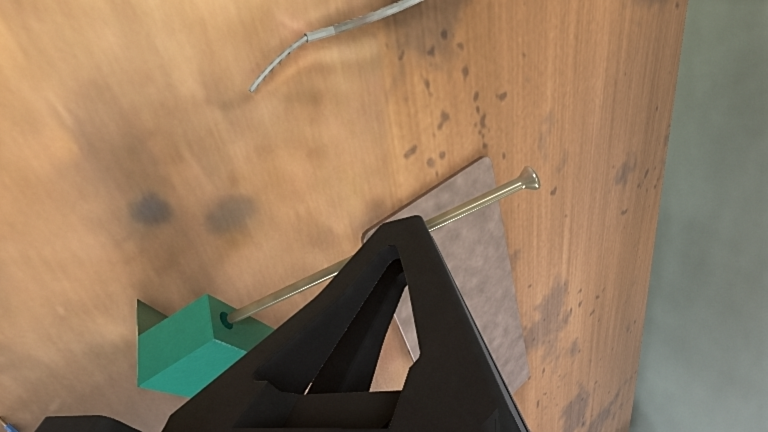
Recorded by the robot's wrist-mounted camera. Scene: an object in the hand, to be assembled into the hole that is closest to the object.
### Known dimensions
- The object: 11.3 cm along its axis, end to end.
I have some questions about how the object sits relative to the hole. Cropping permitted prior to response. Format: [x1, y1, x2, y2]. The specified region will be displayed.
[200, 250, 300, 350]
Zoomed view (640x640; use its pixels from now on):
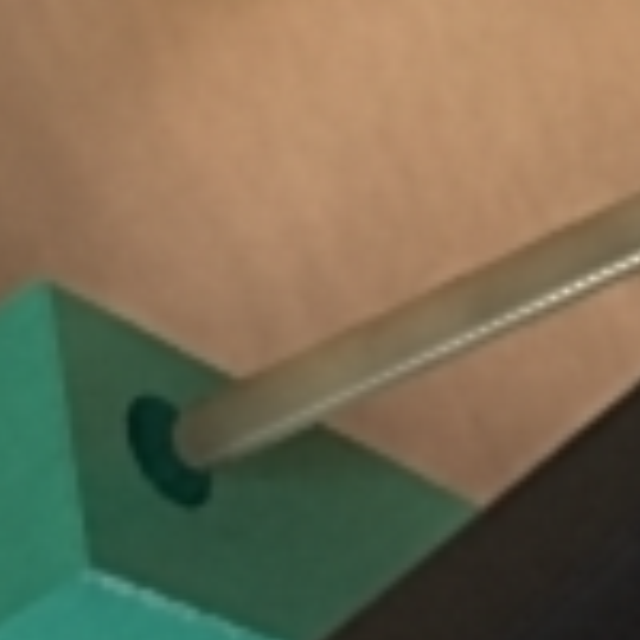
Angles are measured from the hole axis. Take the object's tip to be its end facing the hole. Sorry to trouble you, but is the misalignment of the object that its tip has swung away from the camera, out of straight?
Yes
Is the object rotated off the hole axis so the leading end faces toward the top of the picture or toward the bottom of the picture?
up
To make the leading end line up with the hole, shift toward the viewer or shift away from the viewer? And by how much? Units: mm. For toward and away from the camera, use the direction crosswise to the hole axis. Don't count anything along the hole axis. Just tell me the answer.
2 mm toward
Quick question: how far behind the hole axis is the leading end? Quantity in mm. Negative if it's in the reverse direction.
+2
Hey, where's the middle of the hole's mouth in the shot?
(169, 450)
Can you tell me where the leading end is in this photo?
(193, 440)
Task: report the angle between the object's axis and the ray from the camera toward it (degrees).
54
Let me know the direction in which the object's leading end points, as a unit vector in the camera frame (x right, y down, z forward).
[-0.89, 0.43, 0.17]
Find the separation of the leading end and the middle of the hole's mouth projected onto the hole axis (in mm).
0
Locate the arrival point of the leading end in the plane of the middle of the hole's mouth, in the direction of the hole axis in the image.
(185, 445)
